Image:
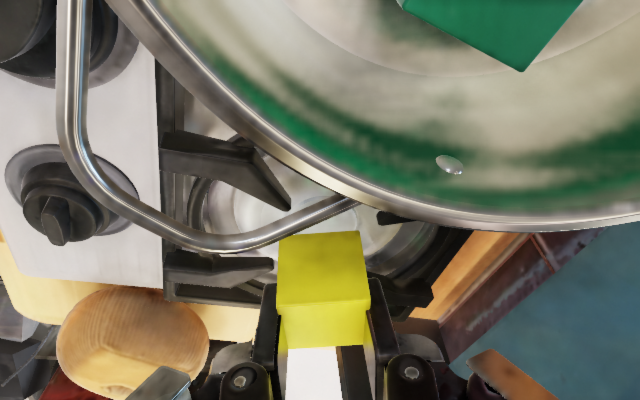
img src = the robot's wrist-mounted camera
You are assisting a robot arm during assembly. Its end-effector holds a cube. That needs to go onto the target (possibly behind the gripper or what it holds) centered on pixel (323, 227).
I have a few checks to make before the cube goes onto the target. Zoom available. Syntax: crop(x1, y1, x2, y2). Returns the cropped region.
crop(240, 160, 450, 370)
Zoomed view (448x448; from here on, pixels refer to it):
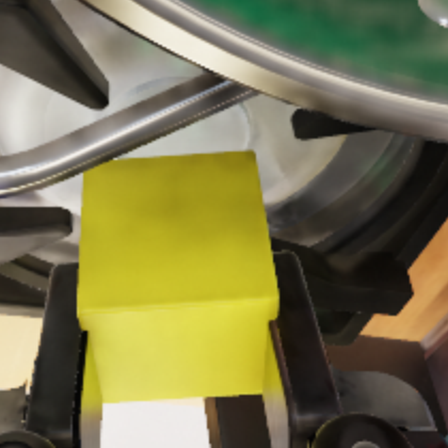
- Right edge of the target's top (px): (248, 137)
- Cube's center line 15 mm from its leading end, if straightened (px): (178, 277)
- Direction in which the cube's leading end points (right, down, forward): [-0.05, -0.69, 0.73]
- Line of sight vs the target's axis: 46.7°
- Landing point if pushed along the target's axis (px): (165, 120)
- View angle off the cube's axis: 52.0°
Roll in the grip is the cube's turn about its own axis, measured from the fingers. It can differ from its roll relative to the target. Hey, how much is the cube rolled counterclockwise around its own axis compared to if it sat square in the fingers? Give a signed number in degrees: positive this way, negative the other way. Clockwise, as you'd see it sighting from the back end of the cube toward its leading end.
+0.9
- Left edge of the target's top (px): (106, 149)
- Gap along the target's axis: 2.2 cm
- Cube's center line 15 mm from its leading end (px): (177, 278)
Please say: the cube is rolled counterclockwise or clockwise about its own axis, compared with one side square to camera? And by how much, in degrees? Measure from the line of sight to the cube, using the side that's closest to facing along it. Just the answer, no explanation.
0.5° counterclockwise
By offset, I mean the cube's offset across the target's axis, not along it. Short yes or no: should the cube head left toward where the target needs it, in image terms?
No
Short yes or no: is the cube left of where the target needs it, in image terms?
Yes
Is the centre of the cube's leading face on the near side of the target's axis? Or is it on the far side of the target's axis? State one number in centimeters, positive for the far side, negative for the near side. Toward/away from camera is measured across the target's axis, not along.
-0.7
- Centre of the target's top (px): (177, 143)
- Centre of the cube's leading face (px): (172, 207)
